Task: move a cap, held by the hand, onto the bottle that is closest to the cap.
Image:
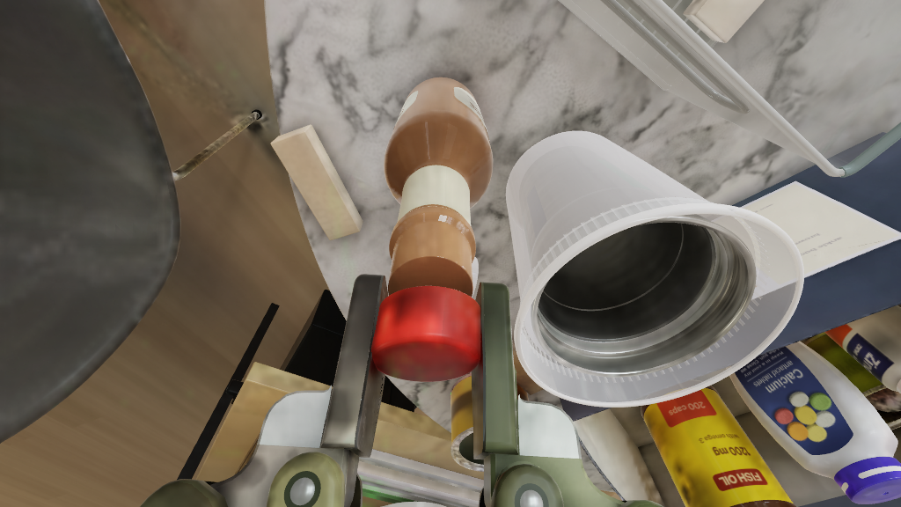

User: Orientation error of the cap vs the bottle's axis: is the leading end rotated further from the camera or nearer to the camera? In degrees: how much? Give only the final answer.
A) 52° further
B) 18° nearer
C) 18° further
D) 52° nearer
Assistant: B
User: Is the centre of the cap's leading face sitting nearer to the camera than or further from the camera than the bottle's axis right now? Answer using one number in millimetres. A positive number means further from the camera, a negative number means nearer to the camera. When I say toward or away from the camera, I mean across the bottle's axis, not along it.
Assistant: -1.7
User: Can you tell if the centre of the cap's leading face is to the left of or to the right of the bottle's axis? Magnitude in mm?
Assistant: left, 0.1 mm
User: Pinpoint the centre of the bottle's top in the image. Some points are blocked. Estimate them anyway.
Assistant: (430, 291)
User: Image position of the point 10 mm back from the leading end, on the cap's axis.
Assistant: (428, 354)
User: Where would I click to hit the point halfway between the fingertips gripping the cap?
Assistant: (434, 295)
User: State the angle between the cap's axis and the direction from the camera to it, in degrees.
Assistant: 62°
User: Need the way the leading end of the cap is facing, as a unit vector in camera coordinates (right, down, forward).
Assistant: [0.01, -0.79, 0.61]
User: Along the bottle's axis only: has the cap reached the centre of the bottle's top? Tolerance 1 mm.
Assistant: no
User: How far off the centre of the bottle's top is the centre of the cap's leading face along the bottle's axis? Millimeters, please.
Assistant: 10.3 mm
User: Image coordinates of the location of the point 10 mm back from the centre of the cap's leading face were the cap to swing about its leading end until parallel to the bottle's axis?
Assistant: (429, 346)
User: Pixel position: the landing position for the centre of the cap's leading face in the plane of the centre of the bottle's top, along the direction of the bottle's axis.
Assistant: (430, 286)
